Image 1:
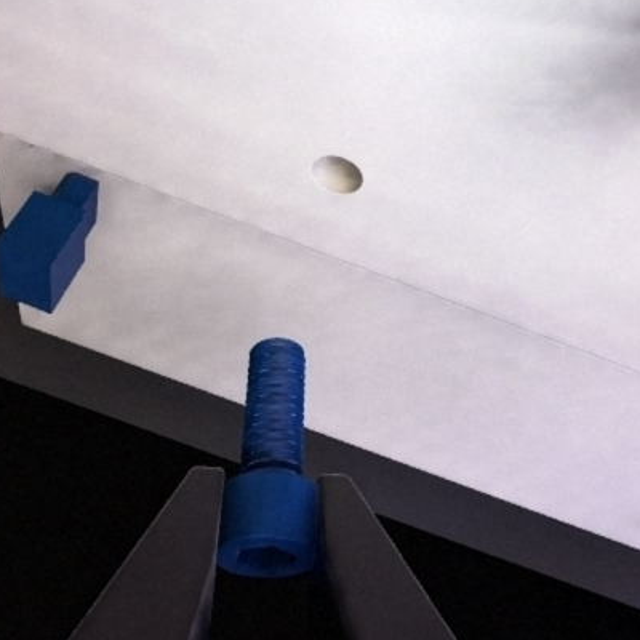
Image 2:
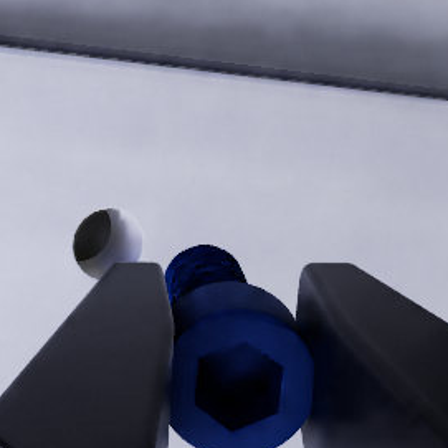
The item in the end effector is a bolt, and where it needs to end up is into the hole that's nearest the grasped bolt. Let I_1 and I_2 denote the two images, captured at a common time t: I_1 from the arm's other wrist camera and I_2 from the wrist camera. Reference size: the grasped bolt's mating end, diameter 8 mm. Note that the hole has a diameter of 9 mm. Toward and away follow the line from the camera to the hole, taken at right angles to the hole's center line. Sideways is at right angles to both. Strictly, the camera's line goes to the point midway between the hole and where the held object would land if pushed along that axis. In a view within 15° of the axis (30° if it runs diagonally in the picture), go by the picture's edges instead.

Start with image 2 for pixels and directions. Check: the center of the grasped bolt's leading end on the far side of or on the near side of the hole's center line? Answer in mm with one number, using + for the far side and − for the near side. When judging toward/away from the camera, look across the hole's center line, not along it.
-1.4

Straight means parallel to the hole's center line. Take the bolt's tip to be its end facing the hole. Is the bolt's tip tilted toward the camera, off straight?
No.

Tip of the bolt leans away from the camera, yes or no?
Yes

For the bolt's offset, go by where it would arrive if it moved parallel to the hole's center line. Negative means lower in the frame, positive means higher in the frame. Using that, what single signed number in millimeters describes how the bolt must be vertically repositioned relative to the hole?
-1.2 mm

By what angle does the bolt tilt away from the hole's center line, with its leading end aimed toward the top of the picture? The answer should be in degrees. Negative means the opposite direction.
+12

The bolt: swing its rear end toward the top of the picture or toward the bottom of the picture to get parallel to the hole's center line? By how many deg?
12° up
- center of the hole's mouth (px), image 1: [336, 175]
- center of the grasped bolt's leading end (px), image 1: [277, 354]
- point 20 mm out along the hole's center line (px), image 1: [304, 264]
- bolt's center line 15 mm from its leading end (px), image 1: [272, 451]
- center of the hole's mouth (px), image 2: [108, 244]
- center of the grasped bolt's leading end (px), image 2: [202, 282]
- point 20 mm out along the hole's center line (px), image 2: [159, 272]
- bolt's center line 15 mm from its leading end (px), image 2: [219, 330]
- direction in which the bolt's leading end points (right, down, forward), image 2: [0.01, -0.25, 0.97]
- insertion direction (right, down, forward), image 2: [-0.25, -0.14, 0.96]
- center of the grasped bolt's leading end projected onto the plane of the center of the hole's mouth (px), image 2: [103, 231]
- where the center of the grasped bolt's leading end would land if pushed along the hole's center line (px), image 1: [338, 183]

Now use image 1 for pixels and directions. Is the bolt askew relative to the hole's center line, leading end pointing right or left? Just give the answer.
left

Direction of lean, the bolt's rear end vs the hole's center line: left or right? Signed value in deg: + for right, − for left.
+14
